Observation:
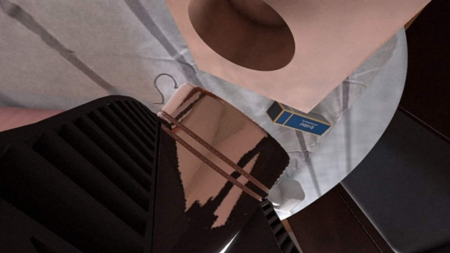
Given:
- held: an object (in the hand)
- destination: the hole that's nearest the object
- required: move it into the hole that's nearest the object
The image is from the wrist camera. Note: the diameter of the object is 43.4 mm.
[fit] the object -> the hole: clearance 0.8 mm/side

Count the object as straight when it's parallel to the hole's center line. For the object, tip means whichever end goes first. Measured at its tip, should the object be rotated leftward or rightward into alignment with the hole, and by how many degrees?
Leftward, 9°

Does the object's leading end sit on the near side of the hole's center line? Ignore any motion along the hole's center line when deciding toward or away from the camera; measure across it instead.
Yes

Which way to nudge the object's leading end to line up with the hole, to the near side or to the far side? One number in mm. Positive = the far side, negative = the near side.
+10.6
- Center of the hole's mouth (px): [238, 37]
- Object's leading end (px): [233, 123]
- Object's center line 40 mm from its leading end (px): [162, 219]
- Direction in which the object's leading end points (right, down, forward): [0.60, -0.80, 0.03]
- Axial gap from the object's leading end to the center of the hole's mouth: 32.9 mm
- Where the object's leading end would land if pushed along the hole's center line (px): [277, 38]
